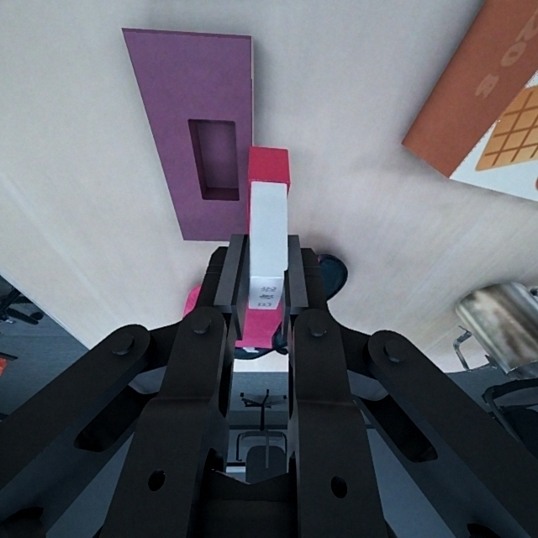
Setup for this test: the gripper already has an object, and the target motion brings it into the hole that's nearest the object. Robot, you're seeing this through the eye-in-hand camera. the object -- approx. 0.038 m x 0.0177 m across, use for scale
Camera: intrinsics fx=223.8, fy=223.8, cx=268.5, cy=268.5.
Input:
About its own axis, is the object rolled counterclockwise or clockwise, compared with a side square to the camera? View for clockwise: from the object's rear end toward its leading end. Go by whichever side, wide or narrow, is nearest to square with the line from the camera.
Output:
Clockwise
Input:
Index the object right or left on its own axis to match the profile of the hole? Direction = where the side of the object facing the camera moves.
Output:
Left
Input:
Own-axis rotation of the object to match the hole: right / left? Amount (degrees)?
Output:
Left, 3°
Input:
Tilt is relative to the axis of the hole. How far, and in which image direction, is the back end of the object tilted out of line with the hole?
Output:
3° to the right
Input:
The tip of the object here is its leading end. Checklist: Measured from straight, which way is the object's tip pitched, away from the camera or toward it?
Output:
The tip is pitched 15° toward the camera.
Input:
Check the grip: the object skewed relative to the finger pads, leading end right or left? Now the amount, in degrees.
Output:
Left, 2°
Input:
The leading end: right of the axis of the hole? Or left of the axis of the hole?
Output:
Right
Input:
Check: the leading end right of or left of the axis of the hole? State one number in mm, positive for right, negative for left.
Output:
+27.5
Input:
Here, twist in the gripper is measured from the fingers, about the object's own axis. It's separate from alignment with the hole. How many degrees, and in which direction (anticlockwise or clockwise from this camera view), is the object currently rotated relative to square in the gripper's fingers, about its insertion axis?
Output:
6°, clockwise
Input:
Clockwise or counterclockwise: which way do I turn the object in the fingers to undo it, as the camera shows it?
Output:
counterclockwise
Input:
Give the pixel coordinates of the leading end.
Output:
(265, 181)
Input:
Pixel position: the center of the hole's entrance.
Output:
(216, 165)
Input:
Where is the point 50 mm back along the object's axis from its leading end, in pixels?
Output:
(265, 263)
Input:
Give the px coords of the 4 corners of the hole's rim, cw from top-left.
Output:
(187, 118), (235, 120), (239, 201), (202, 199)
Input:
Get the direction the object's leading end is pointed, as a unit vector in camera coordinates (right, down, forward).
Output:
[0.00, -0.88, 0.48]
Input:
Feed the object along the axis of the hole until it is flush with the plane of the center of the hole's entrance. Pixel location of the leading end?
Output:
(265, 169)
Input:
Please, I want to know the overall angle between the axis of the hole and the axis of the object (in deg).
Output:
16°
